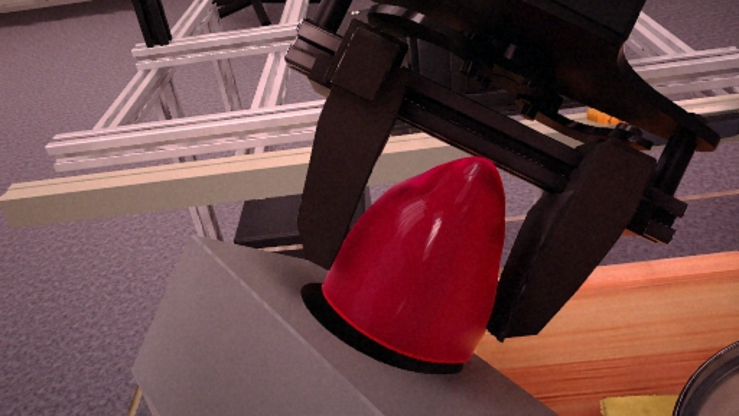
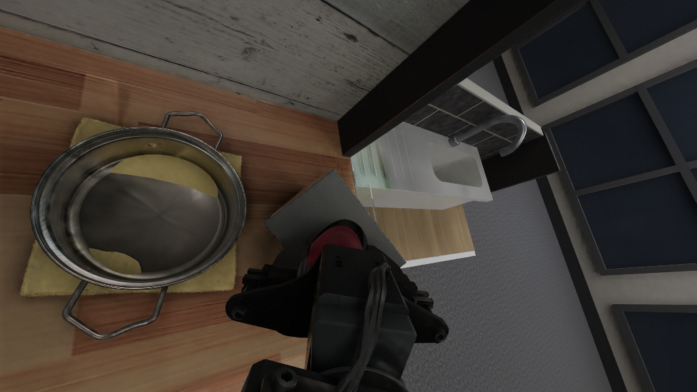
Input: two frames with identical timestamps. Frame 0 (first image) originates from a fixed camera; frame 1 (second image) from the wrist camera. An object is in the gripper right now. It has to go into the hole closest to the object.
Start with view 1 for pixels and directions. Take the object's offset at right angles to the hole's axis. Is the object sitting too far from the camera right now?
Yes
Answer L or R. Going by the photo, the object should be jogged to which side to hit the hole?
L
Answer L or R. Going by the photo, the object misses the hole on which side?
R
